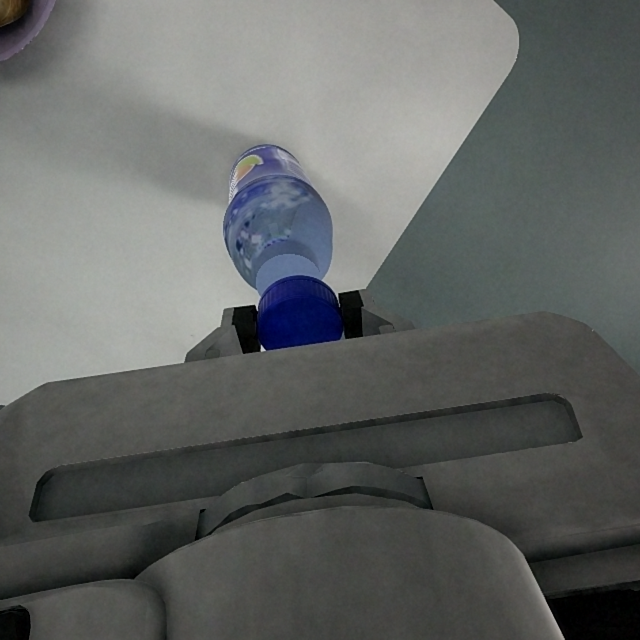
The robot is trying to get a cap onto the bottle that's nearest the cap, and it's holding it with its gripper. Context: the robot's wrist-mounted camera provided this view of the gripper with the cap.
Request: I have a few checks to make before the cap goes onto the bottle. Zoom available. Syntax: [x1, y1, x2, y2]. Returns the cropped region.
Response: [220, 240, 360, 380]
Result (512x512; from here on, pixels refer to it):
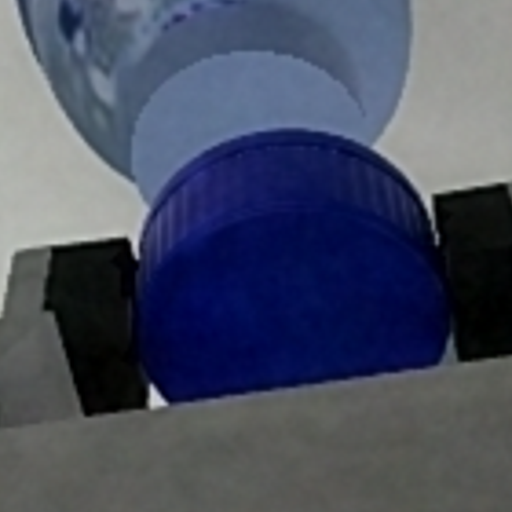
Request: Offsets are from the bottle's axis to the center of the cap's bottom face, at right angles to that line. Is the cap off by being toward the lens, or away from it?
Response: Away from the lens, 6.5 mm.
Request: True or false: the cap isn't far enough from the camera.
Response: False
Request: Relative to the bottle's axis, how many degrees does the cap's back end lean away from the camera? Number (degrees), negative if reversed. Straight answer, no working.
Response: 0
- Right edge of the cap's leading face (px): x=434, y=233
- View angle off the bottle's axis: 29 deg
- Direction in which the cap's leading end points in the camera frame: [-0.11, -0.57, 0.81]
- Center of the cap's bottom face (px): x=288, y=258
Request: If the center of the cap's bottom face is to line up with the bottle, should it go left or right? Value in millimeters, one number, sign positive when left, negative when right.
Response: 1.9
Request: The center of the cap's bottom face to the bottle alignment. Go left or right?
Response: Left
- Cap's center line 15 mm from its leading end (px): x=295, y=323
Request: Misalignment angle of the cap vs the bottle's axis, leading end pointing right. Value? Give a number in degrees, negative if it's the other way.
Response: 3
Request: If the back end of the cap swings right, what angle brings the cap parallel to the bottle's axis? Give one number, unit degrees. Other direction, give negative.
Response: 3
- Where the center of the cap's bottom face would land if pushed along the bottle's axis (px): x=274, y=195
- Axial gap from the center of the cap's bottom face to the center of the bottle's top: 17.2 mm
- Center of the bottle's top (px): x=254, y=159
